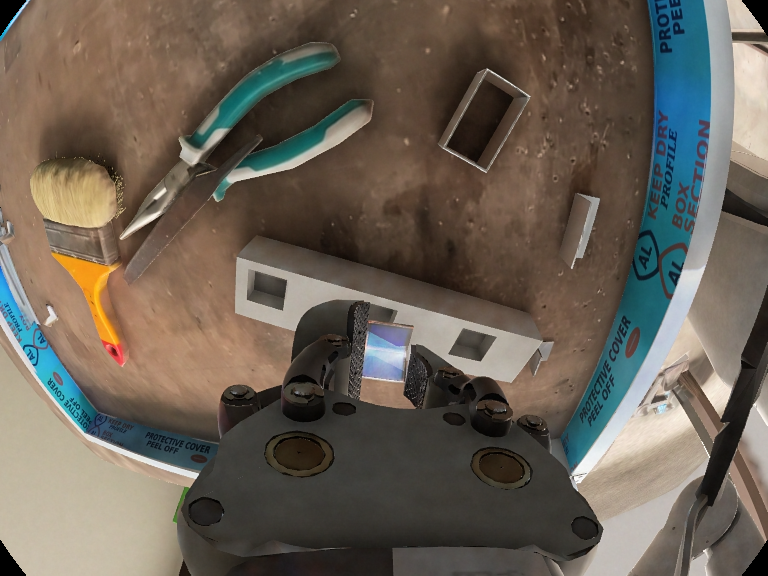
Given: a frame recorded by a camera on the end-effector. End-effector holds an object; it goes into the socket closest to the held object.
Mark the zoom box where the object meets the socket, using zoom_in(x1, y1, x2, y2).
zoom_in(290, 200, 460, 370)
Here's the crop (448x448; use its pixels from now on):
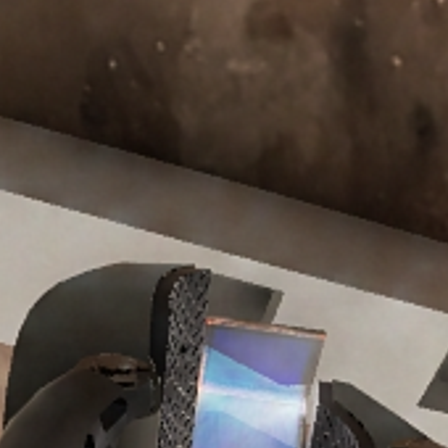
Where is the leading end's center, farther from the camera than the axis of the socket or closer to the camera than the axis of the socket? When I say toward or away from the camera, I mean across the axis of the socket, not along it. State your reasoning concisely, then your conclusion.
Leading end at [258, 361], socket at [216, 317]
Gap along the axis ≈ 28.0 mm
Pushed straight in, it lands at [263, 273]
Its miss has a component of 47.4 px closer to the camera
Scale that way ≈ 3.78 px/mm
Offset = 47.4 / 3.78 = 12.5 mm
So: closer
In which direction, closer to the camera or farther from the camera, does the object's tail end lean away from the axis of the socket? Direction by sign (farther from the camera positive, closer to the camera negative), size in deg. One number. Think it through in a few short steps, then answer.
Leading end at [258, 361]
10 mm back along its center line: [255, 402]
If it were straight, that would be at [255, 399]
The difference has a component of 2.9 px farther from the camera
At about 4.18 px/mm, that's 2.9 / 4.18 = 0.7 mm
Its tail end leans asin(0.7 / 10) = 4° that way, so its leading end points closer to the camera
So: 4
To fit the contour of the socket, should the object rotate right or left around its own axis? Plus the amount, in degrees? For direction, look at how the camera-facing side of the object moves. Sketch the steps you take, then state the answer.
Across its leading end, its midline runs from [200, 353] to [315, 369]
Matched to the socket, that would run from [201, 347] to [313, 375]
So it's rolled about 8° left
So: right, 8°
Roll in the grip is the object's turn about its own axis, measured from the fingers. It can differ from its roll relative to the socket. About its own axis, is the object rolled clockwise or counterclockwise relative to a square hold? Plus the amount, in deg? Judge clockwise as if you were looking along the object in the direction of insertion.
clockwise, 2°
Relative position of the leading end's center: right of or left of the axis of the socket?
right
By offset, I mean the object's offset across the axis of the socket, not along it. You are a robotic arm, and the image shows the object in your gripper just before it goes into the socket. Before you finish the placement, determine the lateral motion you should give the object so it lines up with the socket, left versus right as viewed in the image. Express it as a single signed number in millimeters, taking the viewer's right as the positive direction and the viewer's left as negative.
-9.0 mm
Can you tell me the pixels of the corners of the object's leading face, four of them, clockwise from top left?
[206, 313], [326, 330], [305, 404], [195, 389]
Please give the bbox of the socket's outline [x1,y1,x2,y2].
[152, 262, 284, 366]
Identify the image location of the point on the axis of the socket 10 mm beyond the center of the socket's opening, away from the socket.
[213, 346]
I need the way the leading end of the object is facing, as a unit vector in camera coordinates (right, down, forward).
[0.06, -0.58, 0.81]
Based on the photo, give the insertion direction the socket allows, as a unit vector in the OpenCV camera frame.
[0.05, -0.53, 0.85]
